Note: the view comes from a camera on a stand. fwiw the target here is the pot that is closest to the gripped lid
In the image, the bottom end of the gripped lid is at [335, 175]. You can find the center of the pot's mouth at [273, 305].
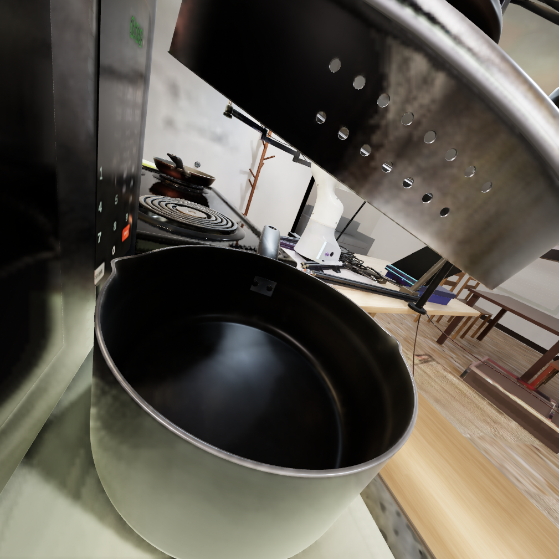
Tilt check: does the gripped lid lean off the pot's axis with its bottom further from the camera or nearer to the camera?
further
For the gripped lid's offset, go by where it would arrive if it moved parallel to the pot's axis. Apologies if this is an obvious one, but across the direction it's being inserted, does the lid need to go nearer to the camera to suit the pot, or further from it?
nearer
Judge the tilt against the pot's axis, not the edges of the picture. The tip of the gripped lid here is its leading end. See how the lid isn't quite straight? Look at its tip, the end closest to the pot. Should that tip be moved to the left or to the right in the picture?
Right
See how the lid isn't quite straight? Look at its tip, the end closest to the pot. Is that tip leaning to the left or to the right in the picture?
Left
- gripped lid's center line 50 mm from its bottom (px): [398, 87]
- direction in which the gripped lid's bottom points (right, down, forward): [-0.53, 0.70, 0.47]
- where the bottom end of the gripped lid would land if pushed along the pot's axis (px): [282, 301]
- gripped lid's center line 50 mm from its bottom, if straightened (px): [375, 81]
